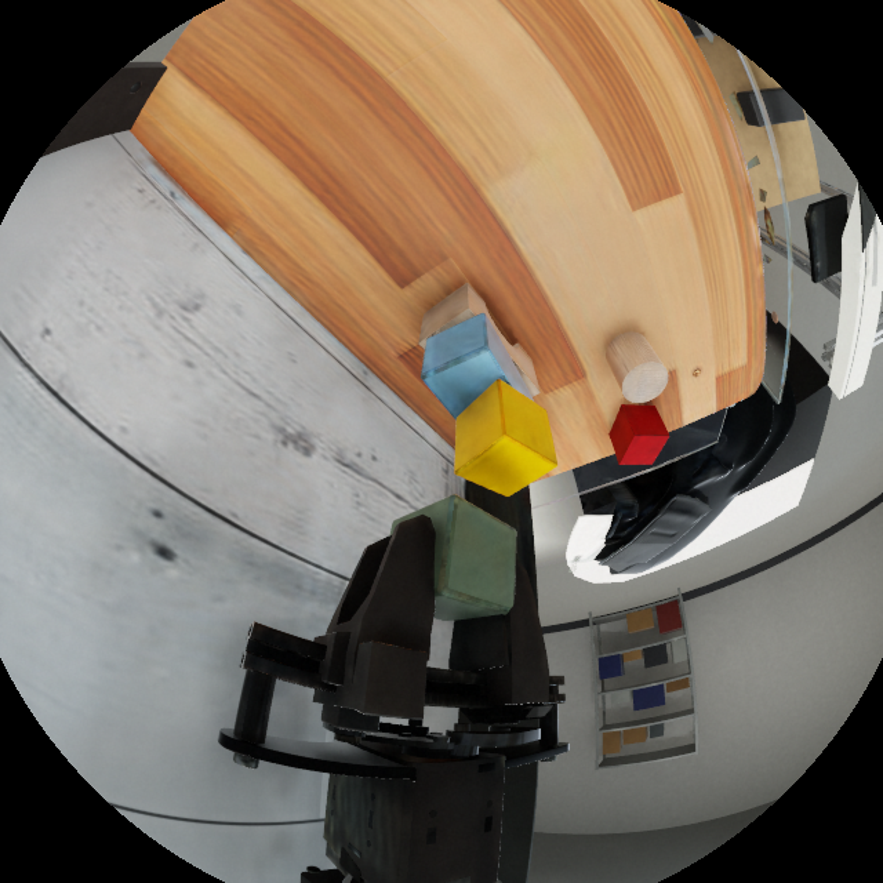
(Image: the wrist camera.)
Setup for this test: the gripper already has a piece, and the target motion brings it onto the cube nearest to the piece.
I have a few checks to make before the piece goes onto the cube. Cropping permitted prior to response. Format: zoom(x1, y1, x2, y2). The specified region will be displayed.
zoom(290, 370, 600, 680)
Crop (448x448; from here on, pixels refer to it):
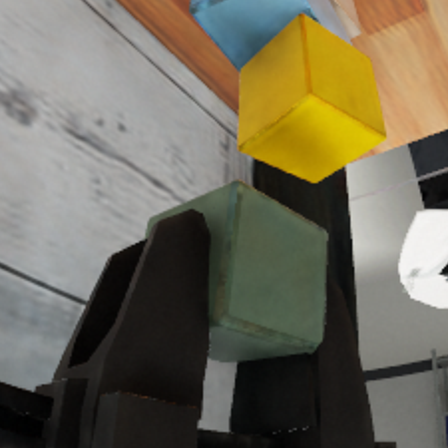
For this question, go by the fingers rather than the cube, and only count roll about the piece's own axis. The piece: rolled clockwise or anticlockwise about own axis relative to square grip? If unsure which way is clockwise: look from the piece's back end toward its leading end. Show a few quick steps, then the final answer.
Across its leading end, its midline runs from [187, 197] to [279, 245]
Square in the fingers, that would run from [183, 199] to [284, 243]
So it's rolled about 6° clockwise
Answer: clockwise
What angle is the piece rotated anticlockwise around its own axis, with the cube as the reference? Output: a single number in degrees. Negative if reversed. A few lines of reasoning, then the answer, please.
Across its leading end, its midline runs from [187, 197] to [279, 245]
Matched to the cube, that would run from [182, 200] to [285, 242]
So it's rolled about 8° clockwise
Answer: -8
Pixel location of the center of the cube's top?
[312, 146]
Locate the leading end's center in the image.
[237, 223]
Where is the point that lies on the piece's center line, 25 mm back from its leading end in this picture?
[223, 330]
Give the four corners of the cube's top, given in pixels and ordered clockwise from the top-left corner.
[234, 152], [309, 93], [390, 139], [314, 186]
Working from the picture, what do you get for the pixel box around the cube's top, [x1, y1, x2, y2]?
[234, 93, 390, 186]
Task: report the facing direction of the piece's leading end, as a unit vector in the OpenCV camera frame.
[0.12, -0.76, 0.64]
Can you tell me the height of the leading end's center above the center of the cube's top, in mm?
22.3 mm
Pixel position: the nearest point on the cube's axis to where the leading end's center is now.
[318, 225]
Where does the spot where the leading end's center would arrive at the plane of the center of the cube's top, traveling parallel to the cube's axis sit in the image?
[239, 143]
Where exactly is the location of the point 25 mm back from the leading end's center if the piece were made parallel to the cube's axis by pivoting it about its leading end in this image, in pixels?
[233, 331]
